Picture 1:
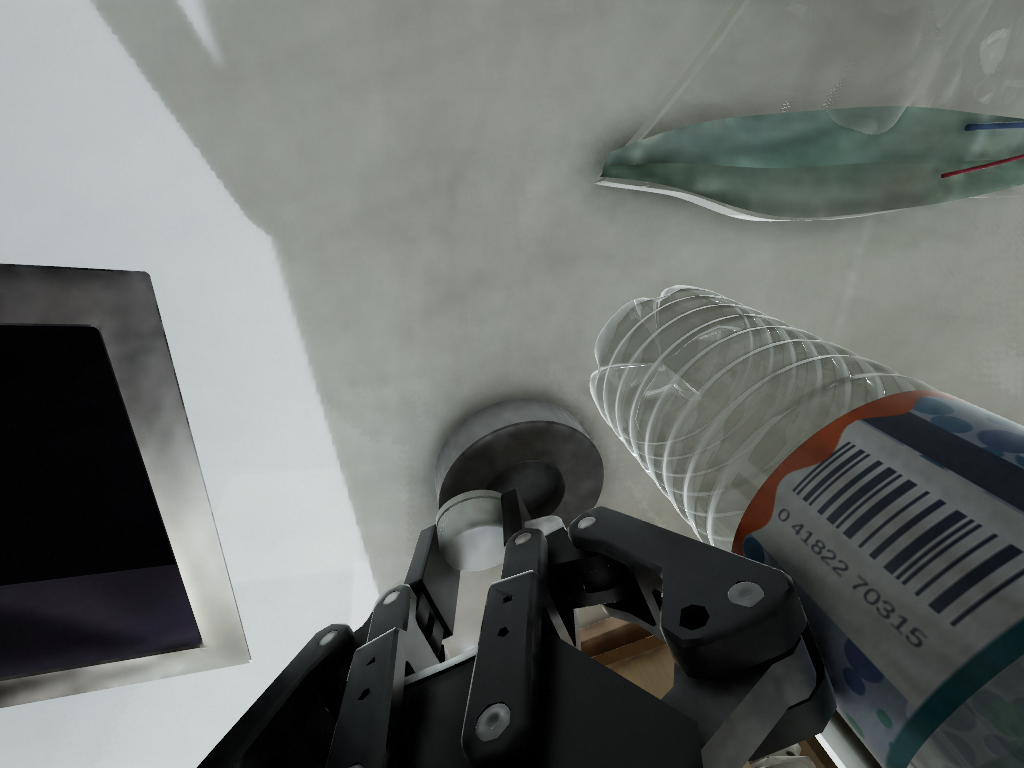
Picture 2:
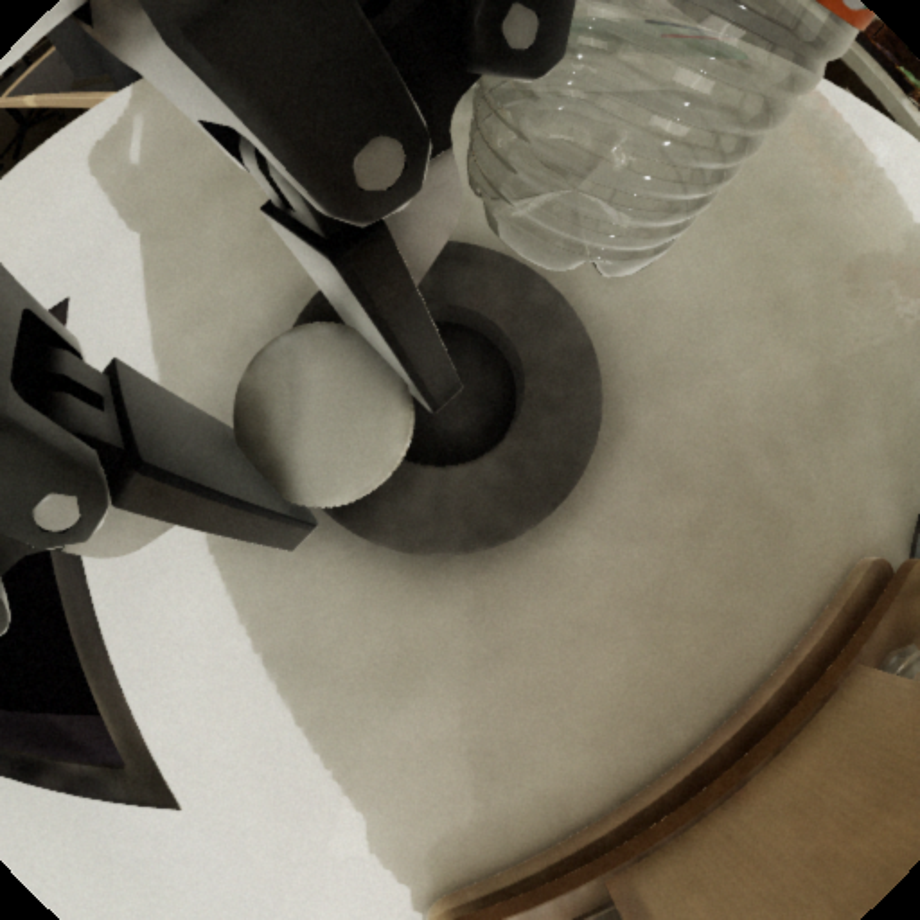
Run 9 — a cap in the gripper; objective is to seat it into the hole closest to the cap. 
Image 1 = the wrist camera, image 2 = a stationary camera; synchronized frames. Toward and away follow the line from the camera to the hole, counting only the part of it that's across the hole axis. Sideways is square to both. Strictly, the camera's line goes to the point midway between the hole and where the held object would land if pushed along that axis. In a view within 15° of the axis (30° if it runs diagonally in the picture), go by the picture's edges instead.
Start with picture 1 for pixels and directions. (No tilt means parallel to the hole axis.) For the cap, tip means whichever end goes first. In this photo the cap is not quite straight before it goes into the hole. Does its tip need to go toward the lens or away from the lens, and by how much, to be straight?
Away from the lens, 9°
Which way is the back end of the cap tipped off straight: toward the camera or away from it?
The back end is tipped away from the camera.
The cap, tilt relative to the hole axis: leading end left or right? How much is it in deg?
Right, 4°
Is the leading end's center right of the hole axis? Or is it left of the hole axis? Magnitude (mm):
Left, 21.6 mm
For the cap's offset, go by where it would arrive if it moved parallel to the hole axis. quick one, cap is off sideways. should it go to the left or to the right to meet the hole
to the right
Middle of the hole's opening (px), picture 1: (525, 495)
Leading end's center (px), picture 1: (475, 516)
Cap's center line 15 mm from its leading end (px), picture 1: (481, 549)
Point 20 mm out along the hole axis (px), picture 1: (539, 530)
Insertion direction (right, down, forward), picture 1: [-0.24, -0.44, 0.87]
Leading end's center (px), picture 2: (334, 417)
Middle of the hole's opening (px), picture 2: (439, 380)
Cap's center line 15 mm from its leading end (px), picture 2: (315, 413)
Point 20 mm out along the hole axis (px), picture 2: (442, 342)
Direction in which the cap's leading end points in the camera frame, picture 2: [-0.10, -0.05, 0.99]
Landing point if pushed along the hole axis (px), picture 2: (340, 423)
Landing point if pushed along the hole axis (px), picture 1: (472, 506)
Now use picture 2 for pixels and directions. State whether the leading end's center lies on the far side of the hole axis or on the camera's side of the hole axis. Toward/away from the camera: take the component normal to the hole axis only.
Camera's side
